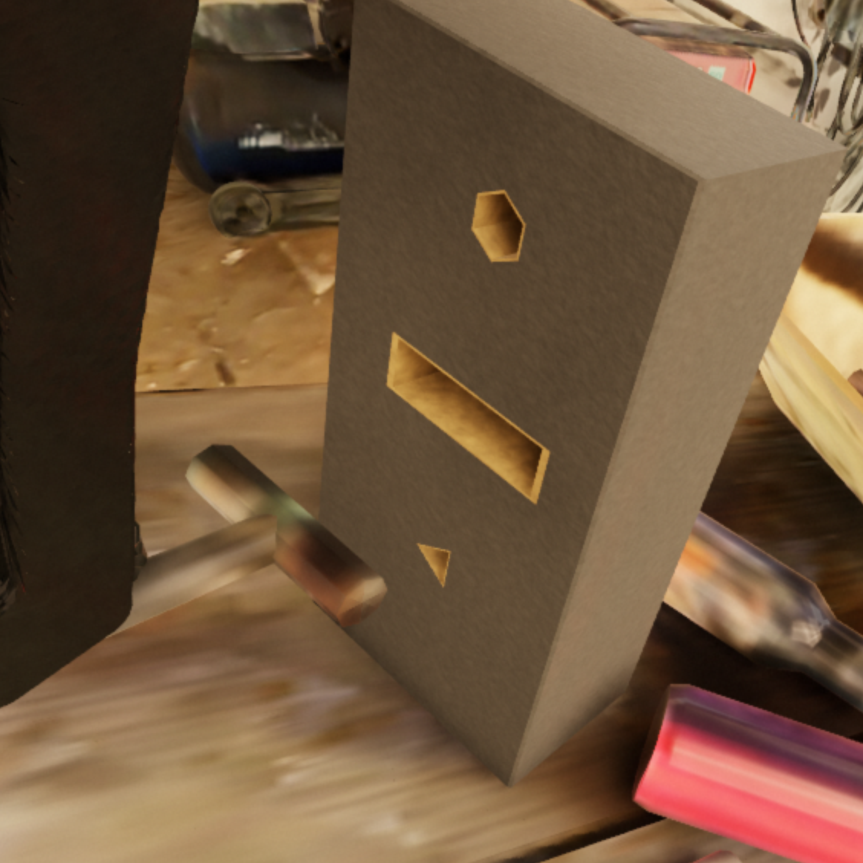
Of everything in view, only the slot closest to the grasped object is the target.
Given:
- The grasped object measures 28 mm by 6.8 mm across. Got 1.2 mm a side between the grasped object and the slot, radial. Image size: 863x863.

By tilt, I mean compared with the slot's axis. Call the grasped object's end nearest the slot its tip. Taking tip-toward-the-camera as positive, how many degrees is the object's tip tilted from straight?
-2 degrees
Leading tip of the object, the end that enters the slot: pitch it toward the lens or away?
Toward the lens
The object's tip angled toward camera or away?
away
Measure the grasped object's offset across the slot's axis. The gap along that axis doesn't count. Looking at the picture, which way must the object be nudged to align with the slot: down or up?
Up
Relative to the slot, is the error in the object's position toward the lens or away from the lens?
Toward the lens
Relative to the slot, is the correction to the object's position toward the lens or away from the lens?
Away from the lens
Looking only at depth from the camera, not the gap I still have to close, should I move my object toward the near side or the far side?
Toward the far side.
